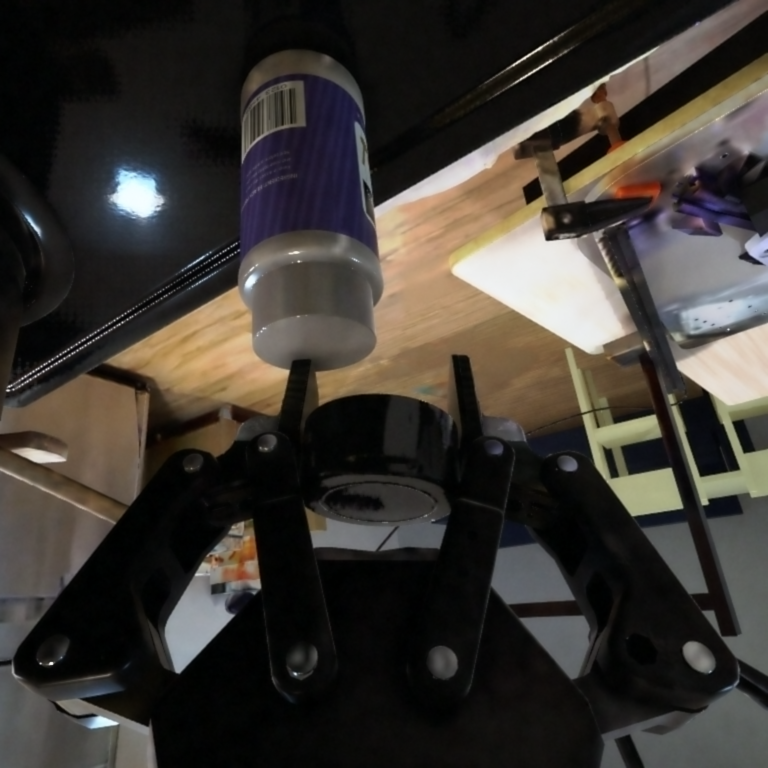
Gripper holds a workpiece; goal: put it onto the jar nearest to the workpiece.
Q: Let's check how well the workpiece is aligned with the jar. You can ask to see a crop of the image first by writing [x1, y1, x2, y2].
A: [190, 170, 590, 570]
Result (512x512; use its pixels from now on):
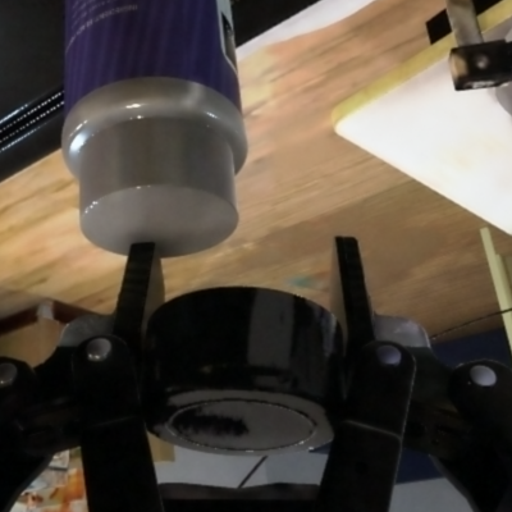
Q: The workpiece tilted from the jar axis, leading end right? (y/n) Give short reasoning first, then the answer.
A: Leading end at [244, 336]
20 mm back along its center line: [241, 419]
If it were straight, that would be at [253, 423]
The difference has a component of 12.7 px left
At about 4.63 px/mm, that's 12.7 / 4.63 = 2.7 mm
Its back end leans asin(2.7 / 20) = 8° that way, so its leading end points right
So: yes
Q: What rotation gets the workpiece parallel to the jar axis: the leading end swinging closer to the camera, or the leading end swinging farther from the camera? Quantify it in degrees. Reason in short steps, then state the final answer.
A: If it were straight, the workpiece would be seen about 73° from end-on
It's seen about 63° from end-on
Its back end leans 73 - 63 = 10° closer to the camera, so its leading end points farther from the camera
So: closer, 10°
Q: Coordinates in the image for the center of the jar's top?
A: [160, 226]
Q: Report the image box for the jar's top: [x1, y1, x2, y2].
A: [79, 186, 239, 258]
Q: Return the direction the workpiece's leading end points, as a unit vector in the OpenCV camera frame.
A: [0.03, -0.84, 0.54]
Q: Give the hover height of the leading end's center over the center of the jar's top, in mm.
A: 29.8 mm
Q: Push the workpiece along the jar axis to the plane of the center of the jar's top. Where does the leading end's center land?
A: [233, 221]
